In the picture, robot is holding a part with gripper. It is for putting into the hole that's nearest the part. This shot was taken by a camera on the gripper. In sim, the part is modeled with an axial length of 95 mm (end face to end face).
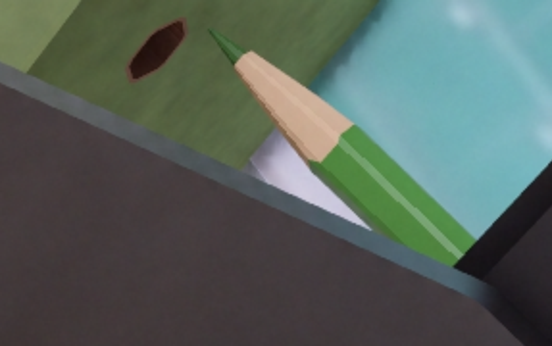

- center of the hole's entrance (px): (157,50)
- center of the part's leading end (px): (209,28)
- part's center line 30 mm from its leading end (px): (396,208)
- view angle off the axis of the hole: 71°
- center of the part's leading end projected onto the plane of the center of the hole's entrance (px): (188,8)
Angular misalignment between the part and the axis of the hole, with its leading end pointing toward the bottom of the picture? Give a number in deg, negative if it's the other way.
-1
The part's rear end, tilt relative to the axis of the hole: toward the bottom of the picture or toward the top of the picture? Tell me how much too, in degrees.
down, 1°
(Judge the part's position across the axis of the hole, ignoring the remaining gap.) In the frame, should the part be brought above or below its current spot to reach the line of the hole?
Below
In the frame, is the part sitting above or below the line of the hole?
Above
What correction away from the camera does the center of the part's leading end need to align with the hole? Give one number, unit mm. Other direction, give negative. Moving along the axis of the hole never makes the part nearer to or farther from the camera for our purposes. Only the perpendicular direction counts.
2
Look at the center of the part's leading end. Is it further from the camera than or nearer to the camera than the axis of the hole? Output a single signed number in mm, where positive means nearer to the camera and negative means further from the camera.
2
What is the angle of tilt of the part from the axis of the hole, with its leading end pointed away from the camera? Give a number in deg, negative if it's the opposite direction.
1
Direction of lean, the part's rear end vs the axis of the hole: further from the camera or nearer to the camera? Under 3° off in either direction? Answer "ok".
ok
